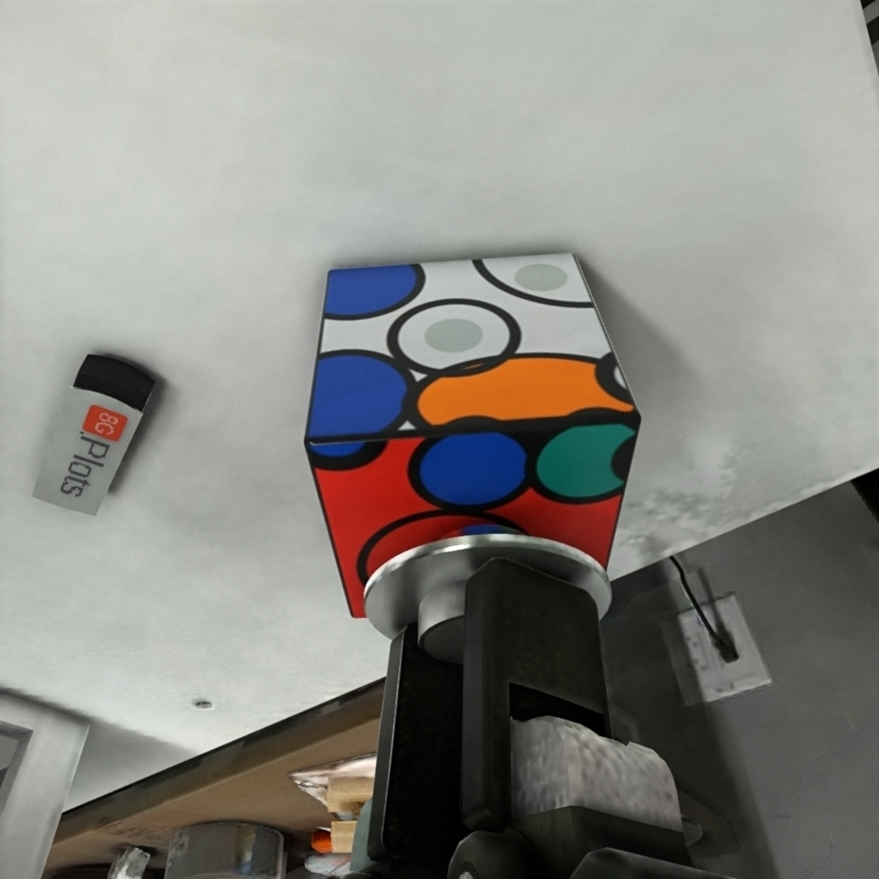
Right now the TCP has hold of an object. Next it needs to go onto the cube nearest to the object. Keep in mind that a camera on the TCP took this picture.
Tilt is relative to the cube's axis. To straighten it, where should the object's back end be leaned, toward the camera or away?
It should be leaned toward the camera.

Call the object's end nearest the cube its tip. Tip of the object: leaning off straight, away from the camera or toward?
Toward

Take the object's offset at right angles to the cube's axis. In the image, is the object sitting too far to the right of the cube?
Yes

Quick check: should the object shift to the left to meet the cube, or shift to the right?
It should shift to the left.

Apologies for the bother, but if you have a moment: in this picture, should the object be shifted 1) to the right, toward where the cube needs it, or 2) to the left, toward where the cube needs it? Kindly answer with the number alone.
2

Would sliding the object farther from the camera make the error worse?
Yes

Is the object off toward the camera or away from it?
away

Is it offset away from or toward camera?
Away

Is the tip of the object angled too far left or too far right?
Too far right

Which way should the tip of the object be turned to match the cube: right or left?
Left
